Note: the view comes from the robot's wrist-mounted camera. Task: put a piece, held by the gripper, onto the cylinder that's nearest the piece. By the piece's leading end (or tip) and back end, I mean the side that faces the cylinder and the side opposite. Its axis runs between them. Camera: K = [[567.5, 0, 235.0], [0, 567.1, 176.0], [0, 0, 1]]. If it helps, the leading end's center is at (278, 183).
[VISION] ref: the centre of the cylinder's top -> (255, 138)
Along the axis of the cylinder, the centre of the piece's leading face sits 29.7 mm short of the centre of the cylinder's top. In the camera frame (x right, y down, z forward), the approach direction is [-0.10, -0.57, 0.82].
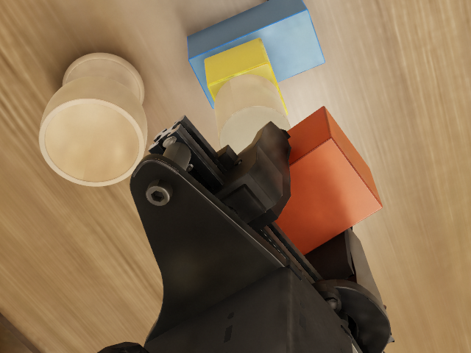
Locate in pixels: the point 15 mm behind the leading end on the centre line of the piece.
(278, 202)

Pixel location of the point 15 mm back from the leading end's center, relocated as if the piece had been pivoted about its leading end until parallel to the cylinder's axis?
(284, 209)

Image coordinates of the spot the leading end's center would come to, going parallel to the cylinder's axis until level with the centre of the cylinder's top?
(266, 141)

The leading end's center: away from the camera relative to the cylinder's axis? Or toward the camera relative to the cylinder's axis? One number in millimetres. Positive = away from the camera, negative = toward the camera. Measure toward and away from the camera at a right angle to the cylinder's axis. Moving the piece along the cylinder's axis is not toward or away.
3

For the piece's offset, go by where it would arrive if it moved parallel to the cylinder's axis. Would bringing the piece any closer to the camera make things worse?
No

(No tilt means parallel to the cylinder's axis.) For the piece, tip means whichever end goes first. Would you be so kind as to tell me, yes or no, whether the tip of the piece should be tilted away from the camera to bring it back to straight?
No

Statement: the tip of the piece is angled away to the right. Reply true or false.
true

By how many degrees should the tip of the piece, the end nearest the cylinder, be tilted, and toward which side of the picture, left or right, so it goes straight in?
6.4° to the left

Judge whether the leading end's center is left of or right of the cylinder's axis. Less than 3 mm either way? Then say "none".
Right

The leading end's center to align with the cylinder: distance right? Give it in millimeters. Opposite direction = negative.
-4

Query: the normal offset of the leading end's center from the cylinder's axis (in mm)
5
